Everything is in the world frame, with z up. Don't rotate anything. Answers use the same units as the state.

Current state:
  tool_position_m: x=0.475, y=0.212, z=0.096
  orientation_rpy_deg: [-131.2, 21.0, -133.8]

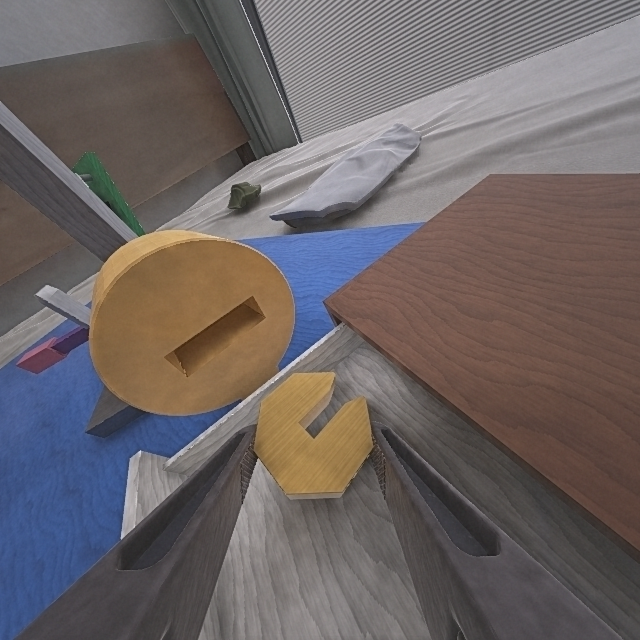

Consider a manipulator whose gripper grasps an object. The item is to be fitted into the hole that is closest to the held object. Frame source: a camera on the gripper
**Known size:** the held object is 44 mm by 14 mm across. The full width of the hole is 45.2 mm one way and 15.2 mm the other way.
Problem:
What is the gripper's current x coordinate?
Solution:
0.475 m
